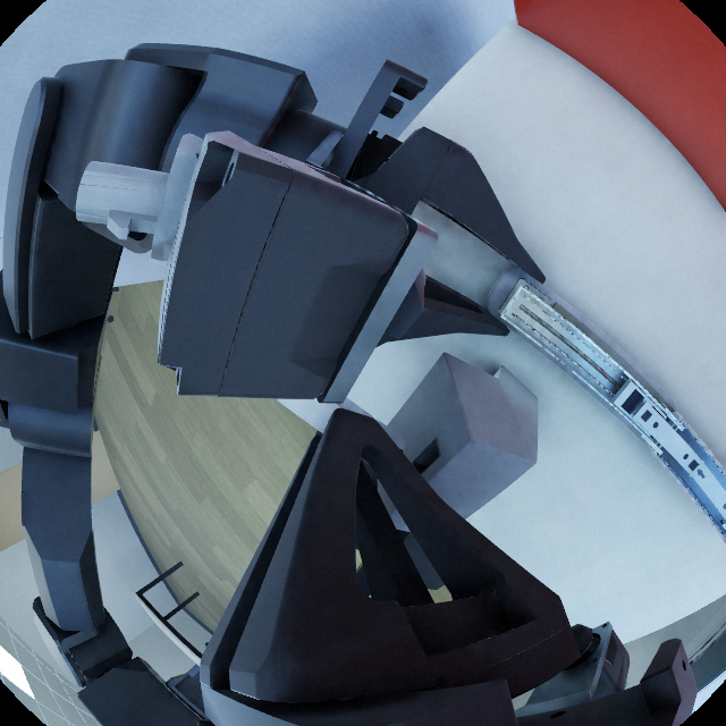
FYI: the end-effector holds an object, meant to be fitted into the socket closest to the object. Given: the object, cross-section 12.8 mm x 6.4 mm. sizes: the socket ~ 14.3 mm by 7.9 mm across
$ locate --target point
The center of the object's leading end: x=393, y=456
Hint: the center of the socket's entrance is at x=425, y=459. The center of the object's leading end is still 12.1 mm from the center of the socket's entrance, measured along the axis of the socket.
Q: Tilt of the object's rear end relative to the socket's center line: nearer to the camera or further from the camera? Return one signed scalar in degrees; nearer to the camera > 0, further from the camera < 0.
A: -10
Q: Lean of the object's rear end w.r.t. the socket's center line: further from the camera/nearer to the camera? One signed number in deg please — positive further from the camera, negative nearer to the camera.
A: 10
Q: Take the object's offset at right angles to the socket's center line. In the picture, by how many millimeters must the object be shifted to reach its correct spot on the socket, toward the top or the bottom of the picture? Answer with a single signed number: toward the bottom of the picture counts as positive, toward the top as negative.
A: -2.4 mm
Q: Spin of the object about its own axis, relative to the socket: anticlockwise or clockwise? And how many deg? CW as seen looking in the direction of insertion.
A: 4 degrees anticlockwise
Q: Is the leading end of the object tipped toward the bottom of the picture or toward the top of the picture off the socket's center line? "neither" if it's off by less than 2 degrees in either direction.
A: Down
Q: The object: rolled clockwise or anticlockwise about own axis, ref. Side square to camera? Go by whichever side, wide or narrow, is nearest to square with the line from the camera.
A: Clockwise
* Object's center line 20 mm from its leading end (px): x=344, y=422
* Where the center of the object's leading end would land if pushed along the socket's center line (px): x=423, y=465
